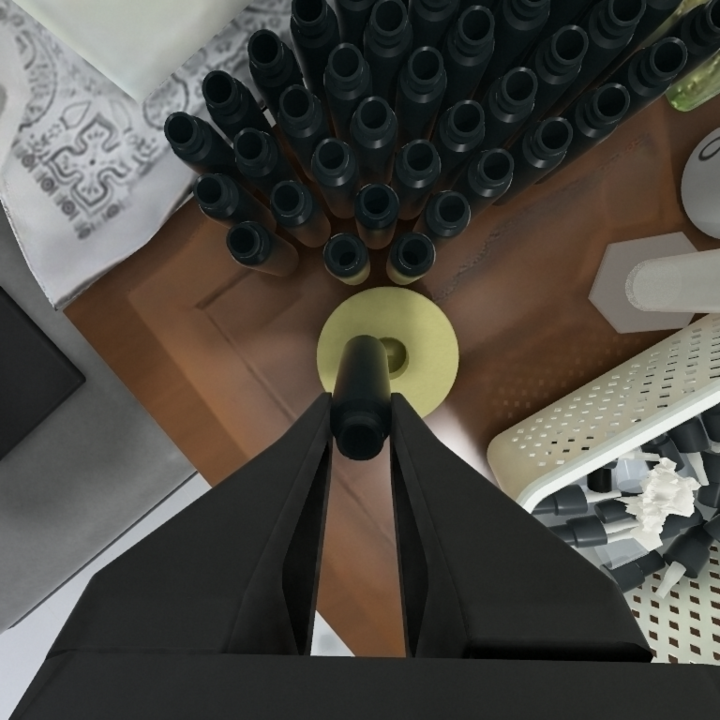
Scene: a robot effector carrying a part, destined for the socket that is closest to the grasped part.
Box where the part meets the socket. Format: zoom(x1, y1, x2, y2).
zoom(270, 270, 450, 450)
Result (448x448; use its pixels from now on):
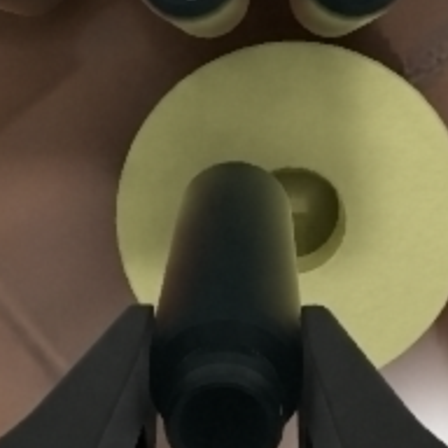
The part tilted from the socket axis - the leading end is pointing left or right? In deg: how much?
0.7° left
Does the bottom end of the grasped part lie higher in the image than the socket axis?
Yes
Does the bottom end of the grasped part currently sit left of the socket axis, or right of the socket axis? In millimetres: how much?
10.3 mm left
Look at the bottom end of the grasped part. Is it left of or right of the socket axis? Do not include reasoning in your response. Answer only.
Left
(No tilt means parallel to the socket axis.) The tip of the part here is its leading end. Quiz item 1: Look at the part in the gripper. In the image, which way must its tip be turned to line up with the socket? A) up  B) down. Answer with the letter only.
B
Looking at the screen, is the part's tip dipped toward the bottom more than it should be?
No
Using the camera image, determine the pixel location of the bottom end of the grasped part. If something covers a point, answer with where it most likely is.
(234, 213)
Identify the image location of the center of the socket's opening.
(291, 221)
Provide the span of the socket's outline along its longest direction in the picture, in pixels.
109
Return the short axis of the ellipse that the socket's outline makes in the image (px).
107
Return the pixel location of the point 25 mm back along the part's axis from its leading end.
(231, 275)
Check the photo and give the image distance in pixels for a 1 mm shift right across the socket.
5.2
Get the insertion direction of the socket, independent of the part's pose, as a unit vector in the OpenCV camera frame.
[0.04, -0.15, 0.99]
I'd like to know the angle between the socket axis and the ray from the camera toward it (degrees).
8.6
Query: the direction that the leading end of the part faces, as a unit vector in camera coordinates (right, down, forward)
[0.03, -0.36, 0.93]
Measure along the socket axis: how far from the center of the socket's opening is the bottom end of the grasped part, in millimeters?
Can't tell exactly from nearly end-on: about 19 to 39 mm. A side view would settle it.
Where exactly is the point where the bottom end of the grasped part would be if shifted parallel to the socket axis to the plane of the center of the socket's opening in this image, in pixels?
(239, 194)
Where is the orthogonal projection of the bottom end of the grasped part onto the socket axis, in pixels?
(296, 243)
